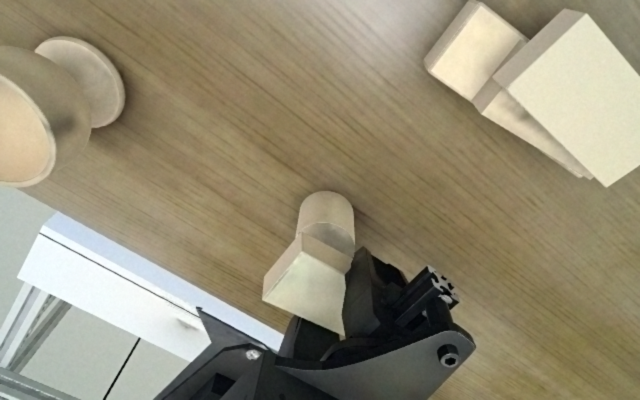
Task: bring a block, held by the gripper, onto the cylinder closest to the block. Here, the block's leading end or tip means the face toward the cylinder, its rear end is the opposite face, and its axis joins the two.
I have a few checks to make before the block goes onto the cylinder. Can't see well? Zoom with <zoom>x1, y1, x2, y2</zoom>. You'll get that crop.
<zoom>220, 160, 440, 380</zoom>
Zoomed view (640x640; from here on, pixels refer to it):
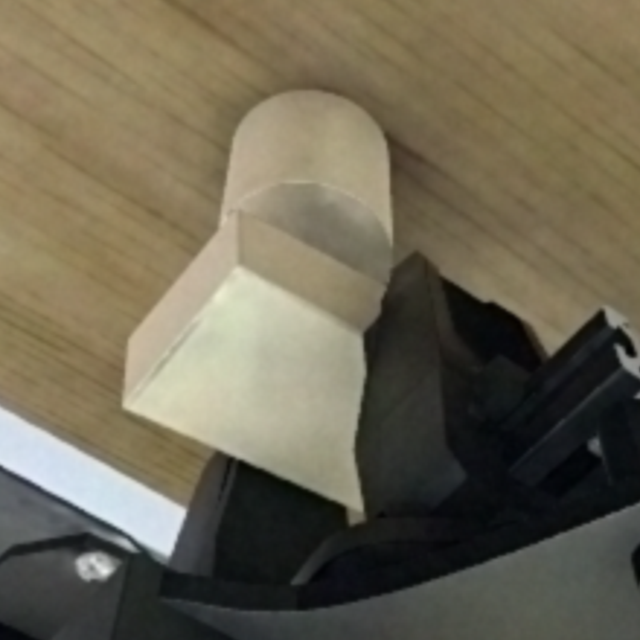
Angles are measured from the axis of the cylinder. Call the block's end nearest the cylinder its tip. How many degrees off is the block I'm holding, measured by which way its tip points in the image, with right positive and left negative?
-6°
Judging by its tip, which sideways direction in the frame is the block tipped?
Left
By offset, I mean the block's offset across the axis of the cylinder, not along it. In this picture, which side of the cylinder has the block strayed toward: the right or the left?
It has strayed toward the right.
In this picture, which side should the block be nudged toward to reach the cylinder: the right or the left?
It should be nudged toward the left.
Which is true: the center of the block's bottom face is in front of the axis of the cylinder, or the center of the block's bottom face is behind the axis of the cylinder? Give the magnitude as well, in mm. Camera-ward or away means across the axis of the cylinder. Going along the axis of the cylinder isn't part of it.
Behind, 7.0 mm
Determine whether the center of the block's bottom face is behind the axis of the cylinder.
Yes
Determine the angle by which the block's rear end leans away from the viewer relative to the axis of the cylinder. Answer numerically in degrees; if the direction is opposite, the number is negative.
-1
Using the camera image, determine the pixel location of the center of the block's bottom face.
x=344, y=357
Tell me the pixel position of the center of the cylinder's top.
x=304, y=254
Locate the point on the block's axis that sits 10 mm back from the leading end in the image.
x=351, y=403
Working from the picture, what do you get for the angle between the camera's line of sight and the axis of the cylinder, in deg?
39°
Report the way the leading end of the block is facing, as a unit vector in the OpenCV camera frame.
[-0.05, -0.51, 0.86]
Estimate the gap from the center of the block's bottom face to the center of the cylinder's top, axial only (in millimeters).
16.3 mm
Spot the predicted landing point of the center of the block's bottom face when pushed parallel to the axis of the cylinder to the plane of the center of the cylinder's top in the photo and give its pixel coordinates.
x=346, y=288
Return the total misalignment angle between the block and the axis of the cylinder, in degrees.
6°
